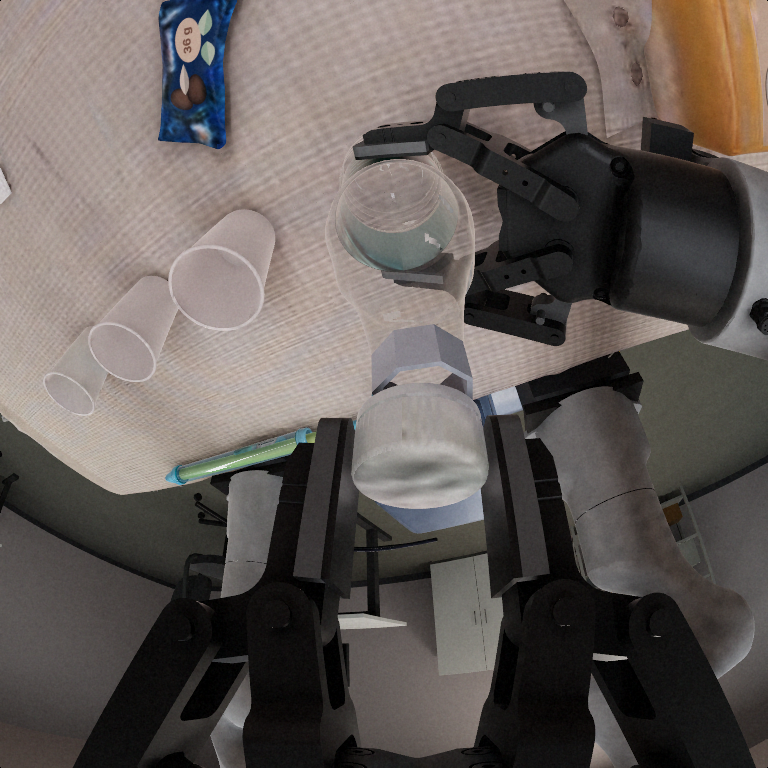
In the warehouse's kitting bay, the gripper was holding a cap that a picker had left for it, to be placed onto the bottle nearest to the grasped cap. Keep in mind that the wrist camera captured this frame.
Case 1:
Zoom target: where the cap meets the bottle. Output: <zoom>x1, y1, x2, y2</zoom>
<zoom>370, 340, 560, 530</zoom>
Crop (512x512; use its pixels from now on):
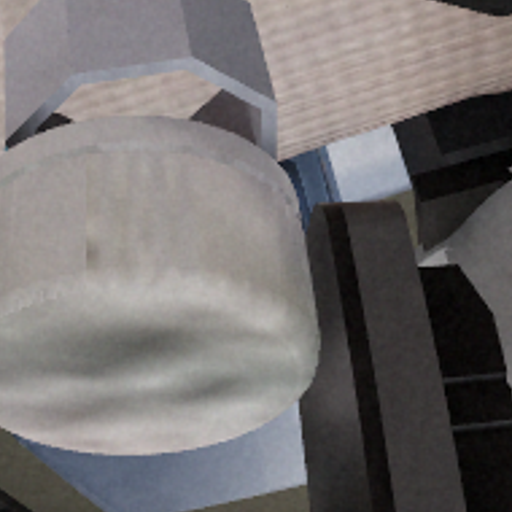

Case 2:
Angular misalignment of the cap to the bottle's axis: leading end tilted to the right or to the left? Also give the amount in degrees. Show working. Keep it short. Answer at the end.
Leading end at (131, 226)
10 mm back along its center line: (134, 318)
If it were straight, that would be at (141, 318)
The difference has a component of 7.7 px to the left
At about 11.4 px/mm, that's 7.7 / 11.4 = 0.7 mm
Its back end leans asin(0.7 / 10) = 4° that way, so its leading end points to the right
=> 4° right

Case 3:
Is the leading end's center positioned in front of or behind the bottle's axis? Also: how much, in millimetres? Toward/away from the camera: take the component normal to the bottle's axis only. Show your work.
Leading end at (131, 226), bottle at (146, 159)
Gap along the axis ≈ 3.7 mm
Pushed straight on, it lands at (128, 195)
Its miss has a component of 33.4 px away from the viewer
Scale that way ≈ 6.63 px/mm
Offset = 33.4 / 6.63 = 5.0 mm
=> 5.0 mm behind

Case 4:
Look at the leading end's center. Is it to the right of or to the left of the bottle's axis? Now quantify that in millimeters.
2.2 mm left
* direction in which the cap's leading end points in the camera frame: [0.03, -0.74, 0.67]
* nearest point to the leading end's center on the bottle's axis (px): (151, 191)
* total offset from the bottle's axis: 5.5 mm
